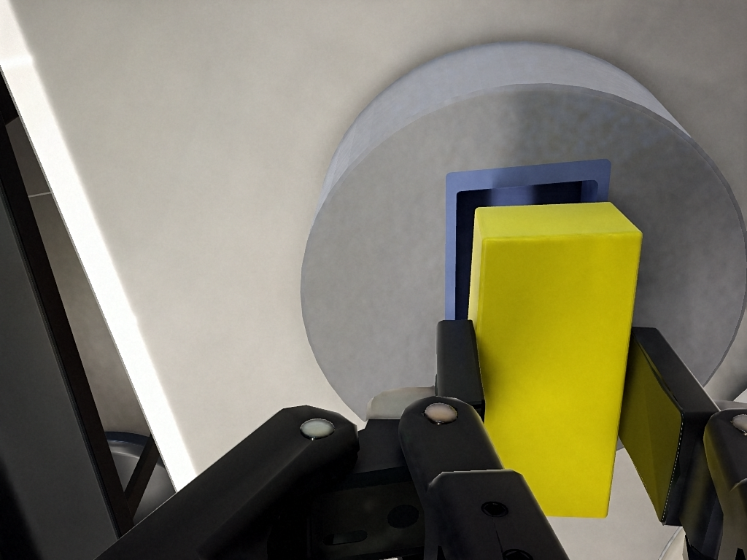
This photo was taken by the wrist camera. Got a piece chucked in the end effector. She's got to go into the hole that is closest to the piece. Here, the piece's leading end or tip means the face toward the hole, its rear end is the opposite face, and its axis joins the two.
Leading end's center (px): x=531, y=330
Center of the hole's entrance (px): x=520, y=304
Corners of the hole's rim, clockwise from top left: x=456, y=184, x=599, y=181, x=576, y=409, x=453, y=409
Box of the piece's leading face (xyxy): [459, 198, 612, 452]
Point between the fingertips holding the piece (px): x=541, y=366
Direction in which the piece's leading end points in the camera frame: [0.05, -0.31, 0.95]
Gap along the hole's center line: 12.7 mm
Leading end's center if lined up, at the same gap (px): x=526, y=331
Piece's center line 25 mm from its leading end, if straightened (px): x=546, y=396
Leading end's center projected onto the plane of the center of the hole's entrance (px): x=525, y=302

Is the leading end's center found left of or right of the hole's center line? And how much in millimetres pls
Right, 1.1 mm

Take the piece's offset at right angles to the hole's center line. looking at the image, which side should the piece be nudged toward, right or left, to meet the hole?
left

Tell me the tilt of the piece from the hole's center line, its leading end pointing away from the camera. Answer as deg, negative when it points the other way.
10

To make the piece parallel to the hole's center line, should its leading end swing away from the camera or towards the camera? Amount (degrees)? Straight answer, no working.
Towards, 10 degrees

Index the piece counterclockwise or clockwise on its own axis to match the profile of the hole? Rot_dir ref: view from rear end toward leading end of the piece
Counterclockwise

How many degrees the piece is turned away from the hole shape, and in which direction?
3° clockwise

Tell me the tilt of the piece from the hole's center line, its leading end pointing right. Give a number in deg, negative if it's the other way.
-2

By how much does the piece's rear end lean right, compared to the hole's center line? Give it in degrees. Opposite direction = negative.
2
